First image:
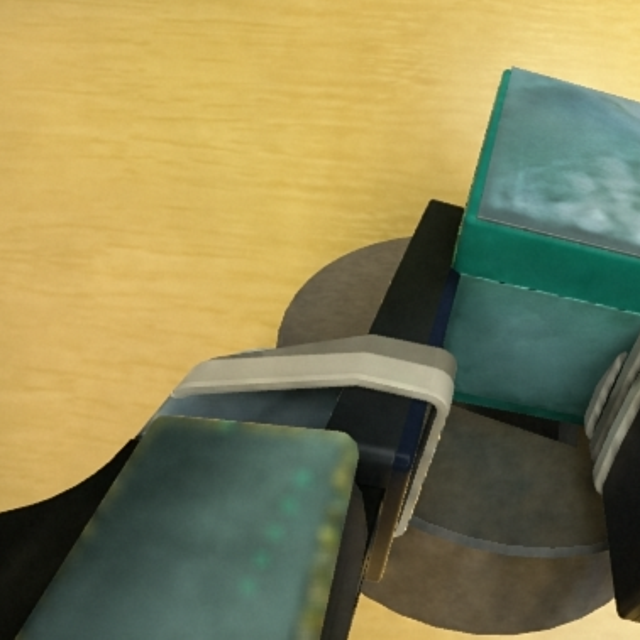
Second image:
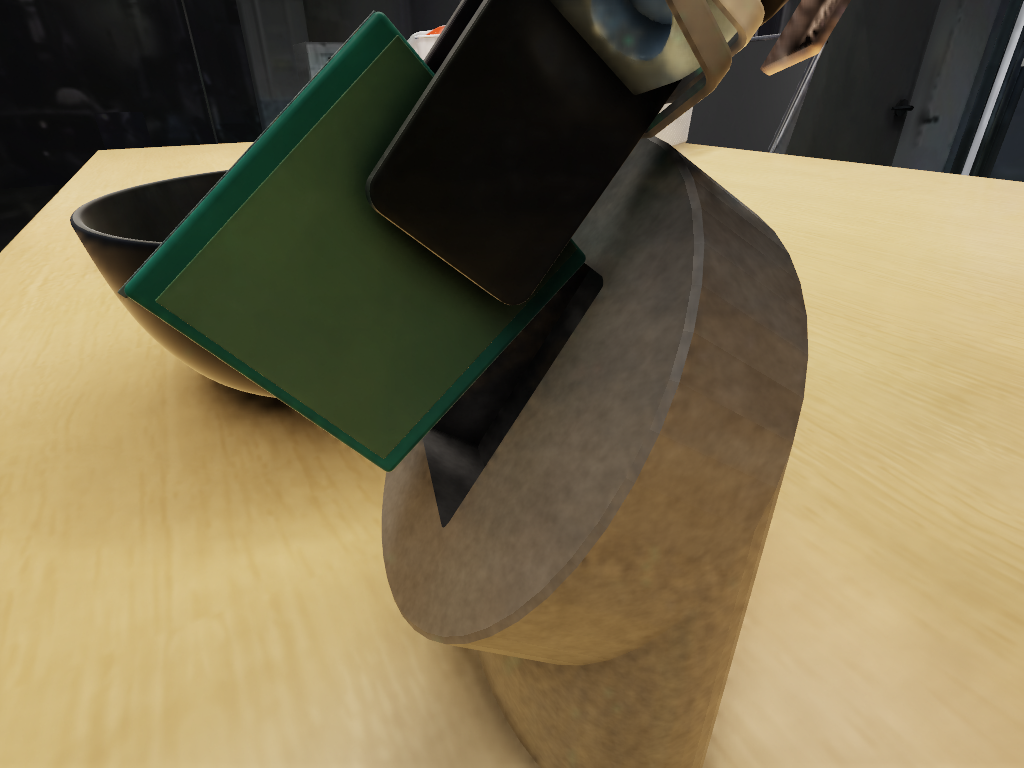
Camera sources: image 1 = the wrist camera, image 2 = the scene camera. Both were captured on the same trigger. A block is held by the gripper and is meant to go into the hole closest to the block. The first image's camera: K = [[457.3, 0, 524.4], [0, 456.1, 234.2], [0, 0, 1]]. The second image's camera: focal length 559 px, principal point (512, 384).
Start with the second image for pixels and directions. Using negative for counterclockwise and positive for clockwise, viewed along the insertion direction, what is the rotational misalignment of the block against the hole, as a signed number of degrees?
-9°
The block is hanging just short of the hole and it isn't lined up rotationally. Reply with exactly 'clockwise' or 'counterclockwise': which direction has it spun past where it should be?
counterclockwise
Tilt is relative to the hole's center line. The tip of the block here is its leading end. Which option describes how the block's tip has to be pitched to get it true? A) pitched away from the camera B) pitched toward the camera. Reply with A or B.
B
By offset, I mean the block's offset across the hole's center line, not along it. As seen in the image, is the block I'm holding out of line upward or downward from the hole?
upward
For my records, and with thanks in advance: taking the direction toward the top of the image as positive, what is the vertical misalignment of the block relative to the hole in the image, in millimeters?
+2 mm
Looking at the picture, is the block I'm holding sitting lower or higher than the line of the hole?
higher
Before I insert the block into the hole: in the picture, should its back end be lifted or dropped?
Dropped
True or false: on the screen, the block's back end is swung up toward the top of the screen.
True
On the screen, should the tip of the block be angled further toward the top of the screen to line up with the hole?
Yes
